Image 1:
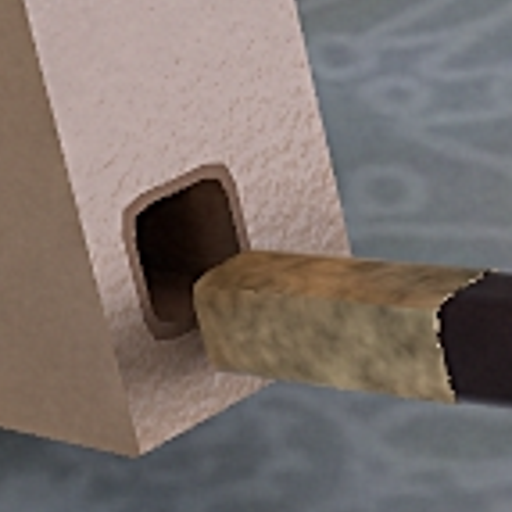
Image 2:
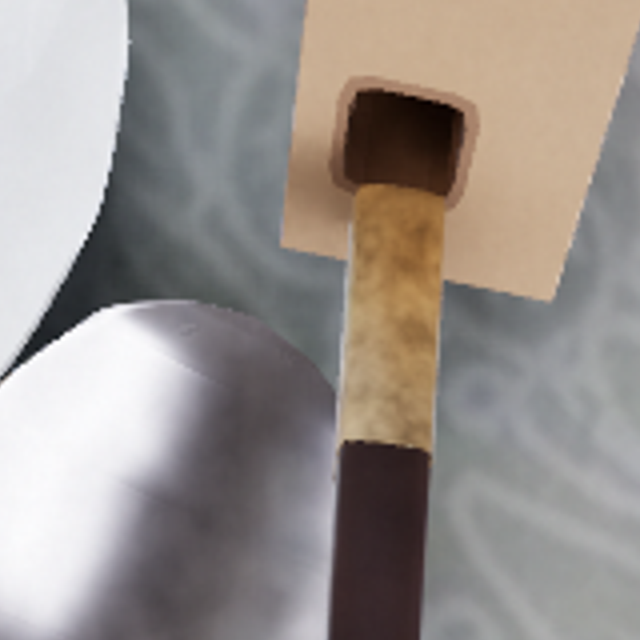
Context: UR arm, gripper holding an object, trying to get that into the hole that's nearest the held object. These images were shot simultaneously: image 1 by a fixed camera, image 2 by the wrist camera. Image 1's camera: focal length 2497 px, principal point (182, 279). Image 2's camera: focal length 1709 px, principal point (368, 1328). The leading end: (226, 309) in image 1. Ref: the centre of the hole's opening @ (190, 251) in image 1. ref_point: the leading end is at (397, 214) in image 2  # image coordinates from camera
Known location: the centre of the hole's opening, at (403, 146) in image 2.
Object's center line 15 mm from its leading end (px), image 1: (393, 327)
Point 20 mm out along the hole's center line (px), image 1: (402, 277)
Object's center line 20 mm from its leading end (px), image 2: (383, 450)
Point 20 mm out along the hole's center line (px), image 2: (373, 385)
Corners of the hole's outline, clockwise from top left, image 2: (352, 83), (471, 108), (449, 205), (338, 182)
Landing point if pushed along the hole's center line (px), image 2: (399, 194)
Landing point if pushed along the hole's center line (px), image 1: (208, 306)
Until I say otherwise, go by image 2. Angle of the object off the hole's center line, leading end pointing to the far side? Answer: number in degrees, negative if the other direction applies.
0.0
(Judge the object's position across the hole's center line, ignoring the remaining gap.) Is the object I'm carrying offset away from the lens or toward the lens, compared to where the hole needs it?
It's offset away from the lens.
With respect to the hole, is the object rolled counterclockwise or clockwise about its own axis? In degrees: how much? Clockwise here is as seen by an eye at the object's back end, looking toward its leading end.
1.3° counterclockwise
